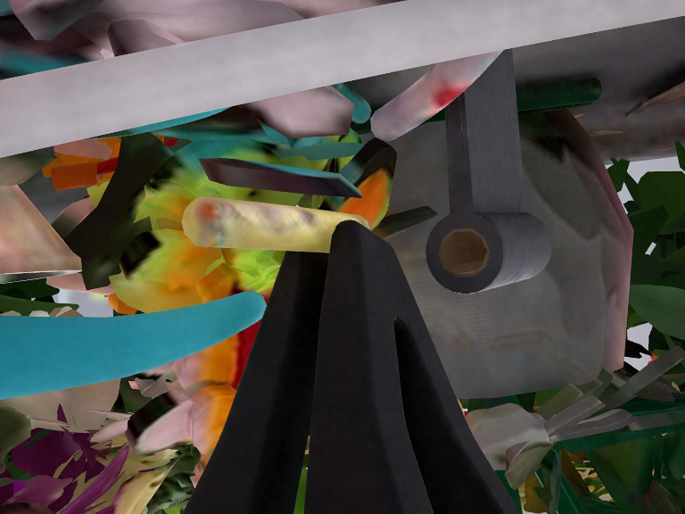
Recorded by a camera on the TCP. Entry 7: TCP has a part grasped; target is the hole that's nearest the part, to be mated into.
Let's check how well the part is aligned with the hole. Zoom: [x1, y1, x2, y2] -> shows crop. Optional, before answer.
[210, 30, 600, 420]
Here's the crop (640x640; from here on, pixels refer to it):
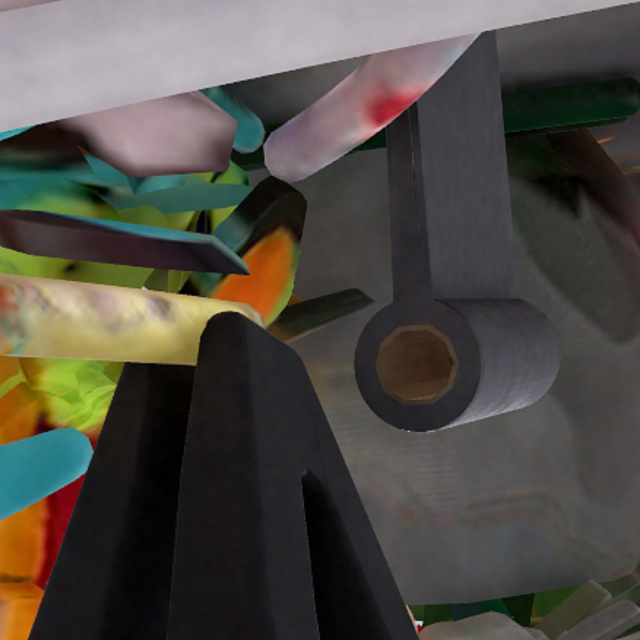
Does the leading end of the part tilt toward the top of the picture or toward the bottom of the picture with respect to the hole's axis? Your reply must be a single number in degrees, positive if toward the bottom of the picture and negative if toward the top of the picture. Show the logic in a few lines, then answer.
Leading end at [250, 336]
30 mm back along its center line: [29, 317]
If it were straight, that would be at [69, 347]
The difference has a component of 33.9 px toward the top of the picture
At about 12.85 px/mm, that's 33.9 / 12.85 = 2.6 mm
Its back end leans asin(2.6 / 30) = 5° that way, so its leading end points toward the bottom of the picture
Answer: +5
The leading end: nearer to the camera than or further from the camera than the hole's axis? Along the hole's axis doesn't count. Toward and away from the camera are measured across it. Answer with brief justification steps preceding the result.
Leading end at [250, 336], hole at [416, 365]
Gap along the axis ≈ 12.7 mm
Pushed straight in, it lands at [306, 333]
Its miss has a component of 106.4 px further from the camera
Scale that way ≈ 8.9 px/mm
Offset = 106.4 / 8.9 = 12.0 mm
Answer: Further
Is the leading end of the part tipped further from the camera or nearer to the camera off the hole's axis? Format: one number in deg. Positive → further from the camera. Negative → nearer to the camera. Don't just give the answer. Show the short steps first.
If it were straight, the part would be seen about 28° from end-on
It's seen about 36° from end-on
Its back end leans 36 - 28 = 8° further from the camera, so its leading end points nearer to the camera
Answer: -8
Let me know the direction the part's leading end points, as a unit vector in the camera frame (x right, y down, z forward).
[0.60, 0.03, 0.80]
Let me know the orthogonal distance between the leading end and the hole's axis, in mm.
12.7 mm
